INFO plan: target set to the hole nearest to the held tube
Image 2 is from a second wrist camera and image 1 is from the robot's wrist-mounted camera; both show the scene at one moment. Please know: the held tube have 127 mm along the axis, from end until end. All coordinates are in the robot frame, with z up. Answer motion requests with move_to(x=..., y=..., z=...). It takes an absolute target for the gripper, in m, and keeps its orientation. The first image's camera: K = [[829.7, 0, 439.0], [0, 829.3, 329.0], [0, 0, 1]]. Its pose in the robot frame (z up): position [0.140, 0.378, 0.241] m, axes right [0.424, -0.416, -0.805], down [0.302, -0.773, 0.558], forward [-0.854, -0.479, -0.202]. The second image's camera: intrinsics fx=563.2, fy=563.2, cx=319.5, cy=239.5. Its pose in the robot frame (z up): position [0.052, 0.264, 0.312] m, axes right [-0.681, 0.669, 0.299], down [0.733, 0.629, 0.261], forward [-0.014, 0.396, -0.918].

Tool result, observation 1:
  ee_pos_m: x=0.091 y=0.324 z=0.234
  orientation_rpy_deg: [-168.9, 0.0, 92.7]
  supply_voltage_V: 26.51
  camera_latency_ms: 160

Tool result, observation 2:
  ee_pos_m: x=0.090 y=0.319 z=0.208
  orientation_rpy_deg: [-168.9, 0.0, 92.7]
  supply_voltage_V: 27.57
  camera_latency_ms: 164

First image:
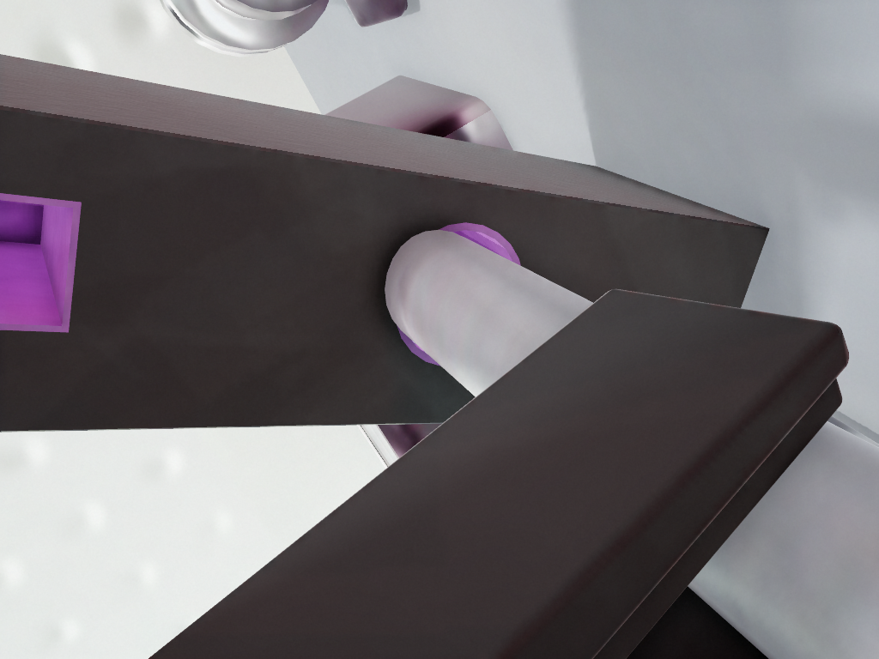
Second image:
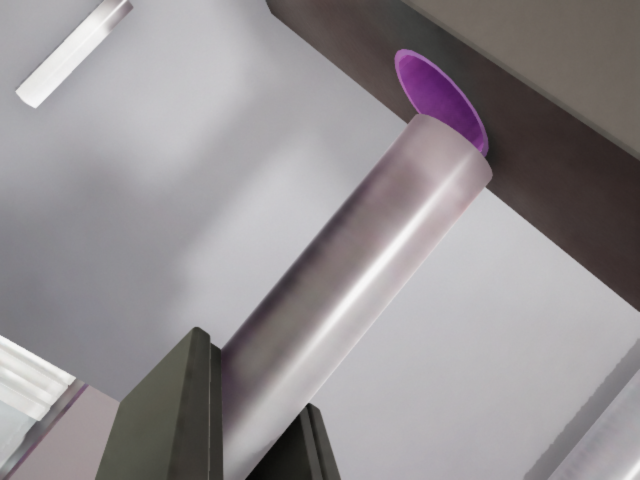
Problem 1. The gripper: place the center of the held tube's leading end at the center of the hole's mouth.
move_to(x=0.086, y=0.312, z=0.204)
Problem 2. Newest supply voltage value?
27.57 V
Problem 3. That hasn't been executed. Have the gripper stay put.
move_to(x=0.090, y=0.319, z=0.208)
